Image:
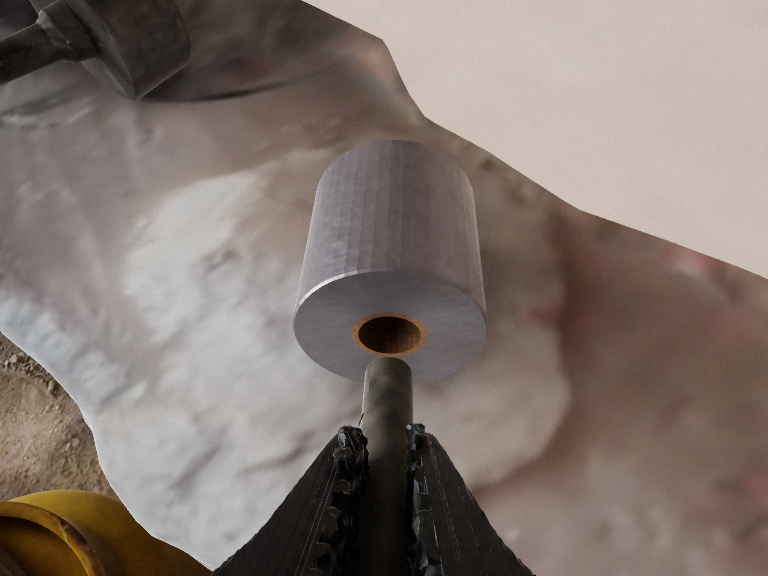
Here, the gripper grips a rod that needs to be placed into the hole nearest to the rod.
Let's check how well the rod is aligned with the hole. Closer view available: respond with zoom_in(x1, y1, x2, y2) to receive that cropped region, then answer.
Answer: zoom_in(220, 280, 500, 560)
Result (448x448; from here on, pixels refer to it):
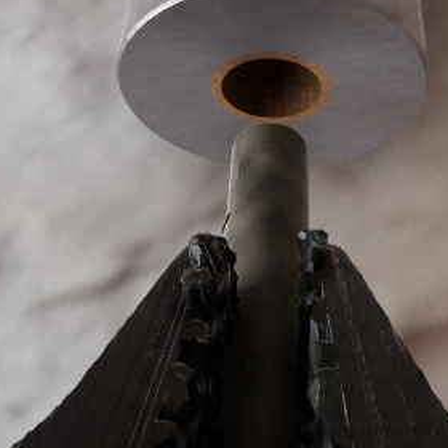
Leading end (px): [270, 148]
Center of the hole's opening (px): [271, 89]
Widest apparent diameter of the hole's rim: 100 px
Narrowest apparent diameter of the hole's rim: 59 px
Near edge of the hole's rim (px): [272, 58]
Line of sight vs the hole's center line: 54.0°
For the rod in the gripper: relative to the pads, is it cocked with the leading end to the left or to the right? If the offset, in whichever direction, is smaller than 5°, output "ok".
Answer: ok
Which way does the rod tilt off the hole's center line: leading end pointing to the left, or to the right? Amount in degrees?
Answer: Left, 0.1°
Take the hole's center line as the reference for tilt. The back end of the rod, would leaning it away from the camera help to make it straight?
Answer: Yes
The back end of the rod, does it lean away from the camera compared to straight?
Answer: No
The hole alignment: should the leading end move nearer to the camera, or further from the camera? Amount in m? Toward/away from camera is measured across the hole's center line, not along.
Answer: Further, 0.0004 m
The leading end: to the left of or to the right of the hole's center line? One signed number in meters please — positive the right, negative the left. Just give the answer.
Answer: +0.0002
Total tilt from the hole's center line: 14.1°
